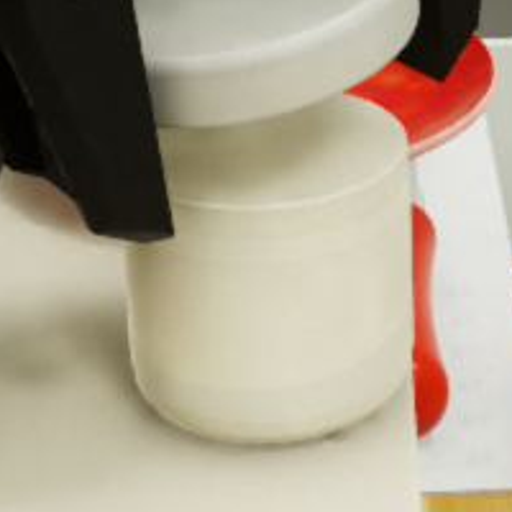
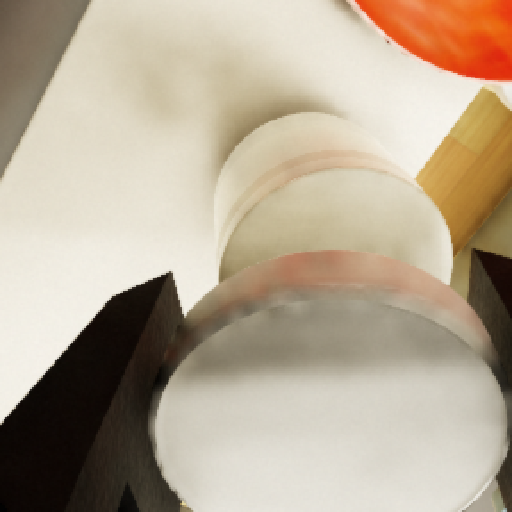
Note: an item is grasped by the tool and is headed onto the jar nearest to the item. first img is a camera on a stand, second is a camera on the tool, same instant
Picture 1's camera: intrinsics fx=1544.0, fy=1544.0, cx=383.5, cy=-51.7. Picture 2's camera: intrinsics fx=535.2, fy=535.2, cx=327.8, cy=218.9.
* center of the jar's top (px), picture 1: (263, 140)
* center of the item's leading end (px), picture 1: (246, 37)
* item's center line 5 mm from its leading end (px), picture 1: (238, 2)
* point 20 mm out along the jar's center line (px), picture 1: (257, 1)
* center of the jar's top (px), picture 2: (340, 281)
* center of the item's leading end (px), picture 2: (330, 391)
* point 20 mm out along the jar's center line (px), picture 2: (374, 360)
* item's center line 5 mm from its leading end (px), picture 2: (331, 420)
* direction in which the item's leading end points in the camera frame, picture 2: [-0.02, -0.44, 0.90]
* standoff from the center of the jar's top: 18.1 mm
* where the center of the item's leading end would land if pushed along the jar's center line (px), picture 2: (308, 315)
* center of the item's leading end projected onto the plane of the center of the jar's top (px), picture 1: (252, 165)
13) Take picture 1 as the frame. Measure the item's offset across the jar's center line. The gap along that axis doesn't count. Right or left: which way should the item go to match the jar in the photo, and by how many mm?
Right, 1.7 mm
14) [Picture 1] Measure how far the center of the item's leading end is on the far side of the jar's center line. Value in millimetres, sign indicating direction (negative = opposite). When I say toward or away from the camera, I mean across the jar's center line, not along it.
-7.9
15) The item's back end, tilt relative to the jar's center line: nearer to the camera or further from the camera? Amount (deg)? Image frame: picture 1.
6° nearer
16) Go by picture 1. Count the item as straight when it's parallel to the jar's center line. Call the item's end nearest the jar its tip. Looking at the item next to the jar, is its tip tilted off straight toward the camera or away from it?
Its tip is tilted off away from the camera.
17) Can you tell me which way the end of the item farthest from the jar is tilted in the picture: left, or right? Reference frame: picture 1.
Left
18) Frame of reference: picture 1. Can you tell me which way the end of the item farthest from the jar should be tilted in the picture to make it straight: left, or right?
Right
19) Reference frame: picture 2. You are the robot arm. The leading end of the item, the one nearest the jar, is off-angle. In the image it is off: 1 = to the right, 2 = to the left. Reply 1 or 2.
1
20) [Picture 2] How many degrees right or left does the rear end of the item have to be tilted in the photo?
10° right.
